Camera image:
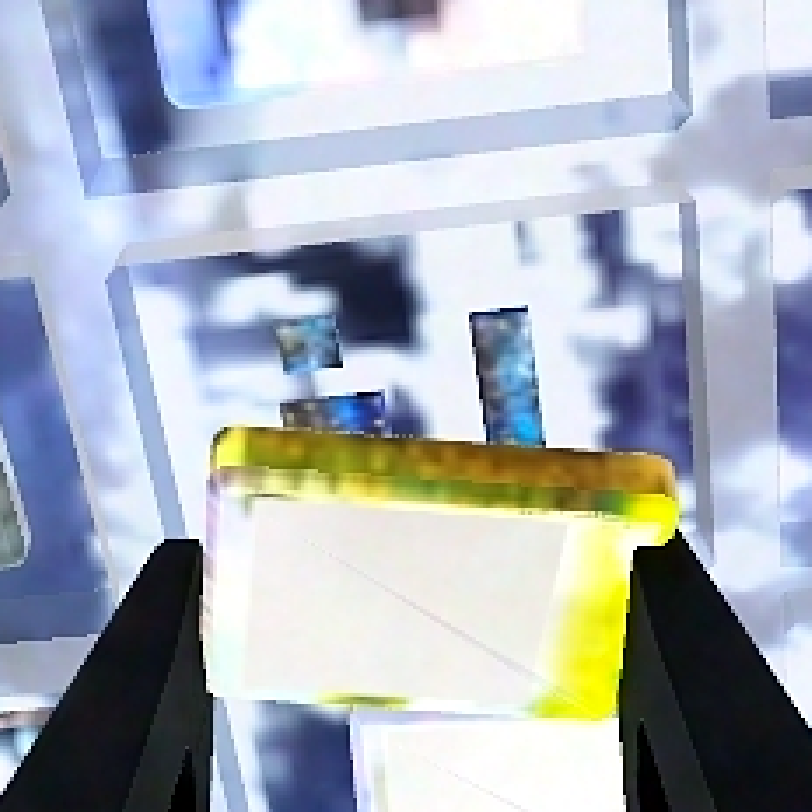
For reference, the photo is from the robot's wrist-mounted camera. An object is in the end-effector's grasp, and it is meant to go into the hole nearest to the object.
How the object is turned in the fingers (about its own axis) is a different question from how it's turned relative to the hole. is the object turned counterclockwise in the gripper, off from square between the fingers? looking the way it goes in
no

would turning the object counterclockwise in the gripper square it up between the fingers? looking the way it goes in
yes

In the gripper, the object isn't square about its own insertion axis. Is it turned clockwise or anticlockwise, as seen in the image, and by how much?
clockwise, 7°

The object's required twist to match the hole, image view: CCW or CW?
CCW

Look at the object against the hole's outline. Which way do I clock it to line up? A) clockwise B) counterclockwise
B

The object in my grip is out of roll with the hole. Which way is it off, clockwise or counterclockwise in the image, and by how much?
Clockwise, by 13°.

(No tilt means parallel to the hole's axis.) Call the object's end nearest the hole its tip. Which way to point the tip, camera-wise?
Away from the camera.

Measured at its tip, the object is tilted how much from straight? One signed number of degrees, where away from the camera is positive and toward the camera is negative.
-13°

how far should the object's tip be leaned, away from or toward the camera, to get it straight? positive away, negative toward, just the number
+13°
